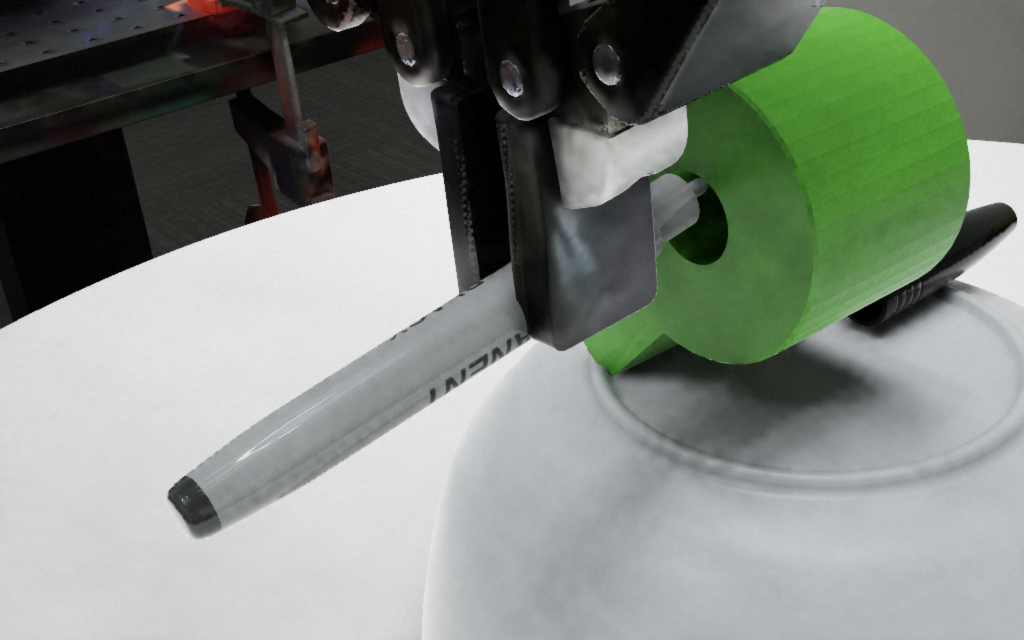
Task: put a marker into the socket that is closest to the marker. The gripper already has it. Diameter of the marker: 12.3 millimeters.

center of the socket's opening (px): (691, 218)
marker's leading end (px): (705, 182)
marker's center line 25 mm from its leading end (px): (598, 250)
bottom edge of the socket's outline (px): (710, 263)
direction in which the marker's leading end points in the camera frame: [0.75, -0.48, 0.46]
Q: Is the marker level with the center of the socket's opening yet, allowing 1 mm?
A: yes
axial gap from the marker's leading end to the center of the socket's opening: 0.8 mm
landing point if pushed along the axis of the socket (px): (708, 180)
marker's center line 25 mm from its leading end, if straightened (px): (593, 228)
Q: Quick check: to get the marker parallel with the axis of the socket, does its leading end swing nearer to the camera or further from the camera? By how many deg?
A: 3 deg further
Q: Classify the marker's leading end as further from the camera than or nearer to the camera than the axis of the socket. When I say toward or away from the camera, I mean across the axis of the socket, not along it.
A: nearer
